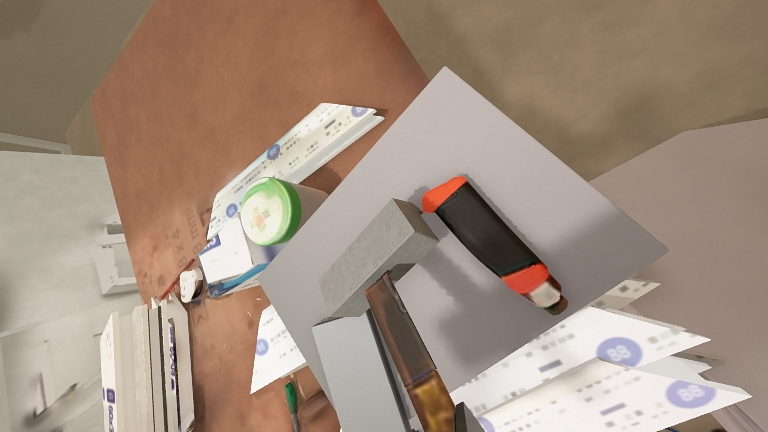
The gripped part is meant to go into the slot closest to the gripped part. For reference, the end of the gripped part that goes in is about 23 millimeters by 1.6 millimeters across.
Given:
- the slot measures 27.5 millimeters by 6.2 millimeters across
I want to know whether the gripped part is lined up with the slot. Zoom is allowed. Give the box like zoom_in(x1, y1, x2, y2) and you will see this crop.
zoom_in(320, 230, 500, 410)
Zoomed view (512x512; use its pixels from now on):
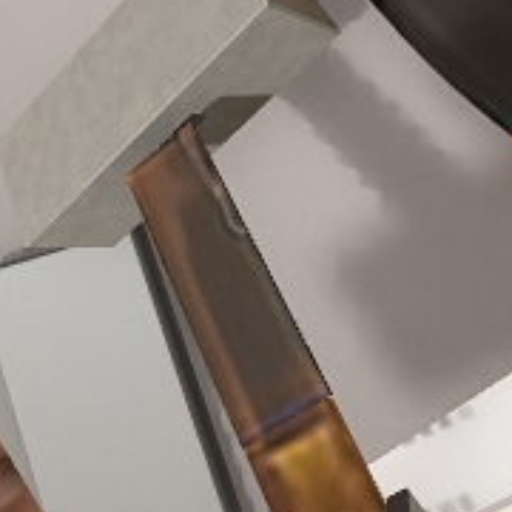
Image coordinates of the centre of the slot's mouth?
[167, 147]
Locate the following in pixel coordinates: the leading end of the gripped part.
[158, 149]
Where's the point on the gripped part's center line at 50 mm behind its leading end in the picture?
[256, 357]
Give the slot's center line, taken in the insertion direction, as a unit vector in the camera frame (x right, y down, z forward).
[-0.40, -0.65, 0.65]
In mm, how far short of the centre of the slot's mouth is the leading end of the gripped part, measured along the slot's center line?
6.9 mm
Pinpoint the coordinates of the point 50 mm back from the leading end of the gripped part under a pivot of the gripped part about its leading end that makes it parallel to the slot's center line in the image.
[251, 354]
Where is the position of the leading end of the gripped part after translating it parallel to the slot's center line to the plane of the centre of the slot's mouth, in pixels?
[148, 126]
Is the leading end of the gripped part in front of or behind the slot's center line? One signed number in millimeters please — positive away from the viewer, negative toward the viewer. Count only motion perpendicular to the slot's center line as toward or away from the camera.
-14.3
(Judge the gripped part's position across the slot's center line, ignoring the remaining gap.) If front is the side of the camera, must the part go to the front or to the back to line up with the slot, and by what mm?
To the back, 14.3 mm.
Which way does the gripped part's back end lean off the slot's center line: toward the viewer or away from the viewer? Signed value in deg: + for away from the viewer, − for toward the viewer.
+6
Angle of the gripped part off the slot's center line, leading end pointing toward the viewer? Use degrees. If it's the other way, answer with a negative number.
+6
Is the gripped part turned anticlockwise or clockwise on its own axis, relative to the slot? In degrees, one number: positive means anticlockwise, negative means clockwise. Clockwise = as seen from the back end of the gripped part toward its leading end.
-6
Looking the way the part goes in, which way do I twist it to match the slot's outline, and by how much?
Counterclockwise, 6°
